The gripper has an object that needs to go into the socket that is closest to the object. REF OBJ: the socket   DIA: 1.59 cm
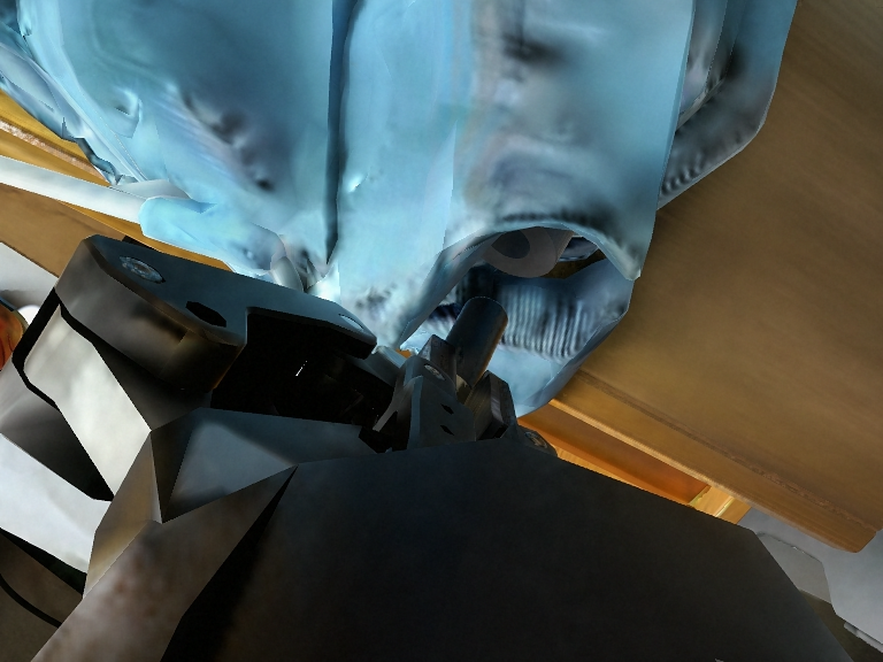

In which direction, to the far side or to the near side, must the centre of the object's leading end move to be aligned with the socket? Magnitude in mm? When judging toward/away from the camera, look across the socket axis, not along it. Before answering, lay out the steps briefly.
Leading end at [486, 313], socket at [507, 240]
Gap along the axis ≈ 28.4 mm
Pushed straight in, it lands at [528, 247]
Its miss has a component of 5.2 px to the near side
Scale that way ≈ 1.91 px/mm
Offset = 5.2 / 1.91 = 2.7 mm
Answer: 2.7 mm to the far side

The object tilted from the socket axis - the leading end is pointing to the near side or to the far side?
Far side

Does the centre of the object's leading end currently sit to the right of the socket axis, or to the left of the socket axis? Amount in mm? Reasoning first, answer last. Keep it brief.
Leading end at [486, 313], socket at [507, 240]
Gap along the axis ≈ 28.4 mm
Pushed straight in, it lands at [528, 247]
Its miss has a component of 21.5 px right
Scale that way ≈ 3.17 px/mm
Offset = 21.5 / 3.17 = 6.8 mm
Answer: 6.8 mm right

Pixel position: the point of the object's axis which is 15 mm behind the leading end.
[469, 347]

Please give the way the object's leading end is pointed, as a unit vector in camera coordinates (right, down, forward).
[0.37, -0.64, 0.67]

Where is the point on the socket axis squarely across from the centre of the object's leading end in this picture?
[464, 305]

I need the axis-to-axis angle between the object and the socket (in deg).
15
